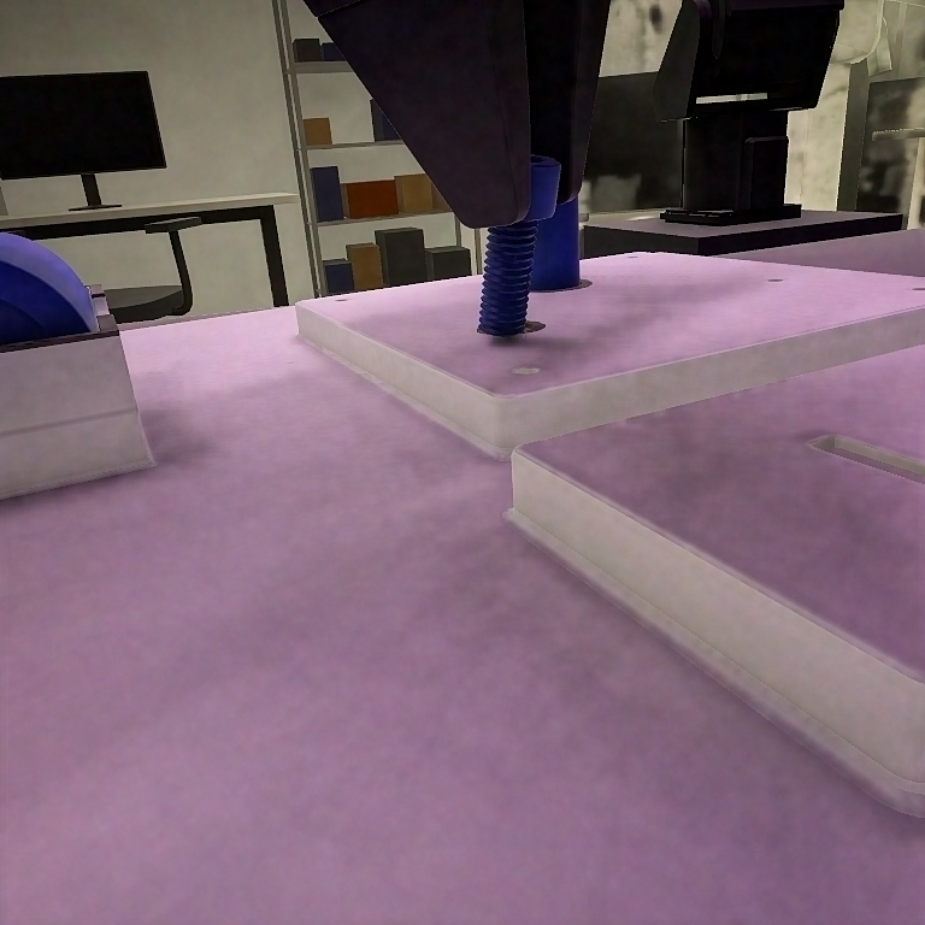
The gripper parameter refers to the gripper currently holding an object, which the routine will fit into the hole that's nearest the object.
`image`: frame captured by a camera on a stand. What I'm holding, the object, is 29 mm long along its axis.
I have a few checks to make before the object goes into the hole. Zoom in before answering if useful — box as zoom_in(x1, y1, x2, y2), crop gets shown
zoom_in(380, 180, 570, 370)
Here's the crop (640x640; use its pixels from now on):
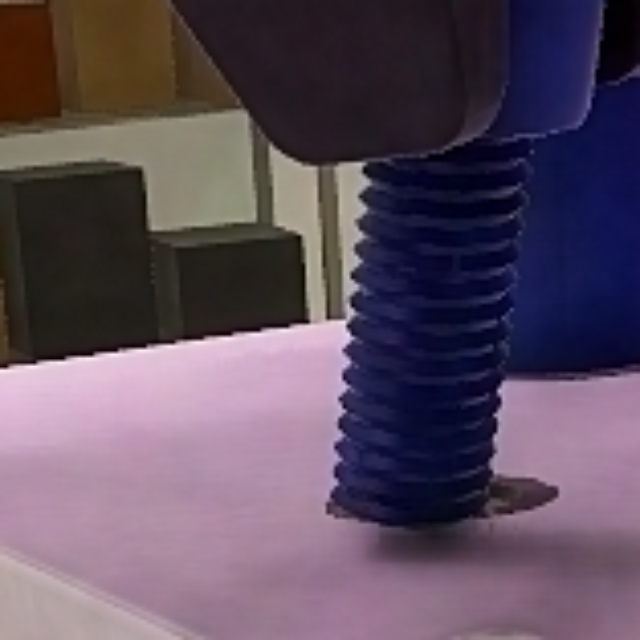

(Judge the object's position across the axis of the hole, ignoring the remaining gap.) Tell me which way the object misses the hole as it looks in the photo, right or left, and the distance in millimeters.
Left, 2 millimeters

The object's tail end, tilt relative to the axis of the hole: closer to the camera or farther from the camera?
closer

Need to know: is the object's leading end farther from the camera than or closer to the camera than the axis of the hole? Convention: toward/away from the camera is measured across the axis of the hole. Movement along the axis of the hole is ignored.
closer

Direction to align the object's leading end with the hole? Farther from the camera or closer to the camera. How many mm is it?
10 mm farther

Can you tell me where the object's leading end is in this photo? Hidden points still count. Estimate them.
[409, 504]

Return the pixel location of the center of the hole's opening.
[441, 498]

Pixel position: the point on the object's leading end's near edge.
[408, 533]

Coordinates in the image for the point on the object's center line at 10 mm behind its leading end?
[431, 317]

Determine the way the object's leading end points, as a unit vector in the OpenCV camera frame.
[-0.09, 0.86, 0.51]

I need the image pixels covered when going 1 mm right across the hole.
17.9

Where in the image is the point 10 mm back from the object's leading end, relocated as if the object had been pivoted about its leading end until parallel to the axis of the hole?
[398, 310]

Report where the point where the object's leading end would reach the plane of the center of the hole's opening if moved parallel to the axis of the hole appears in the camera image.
[411, 538]
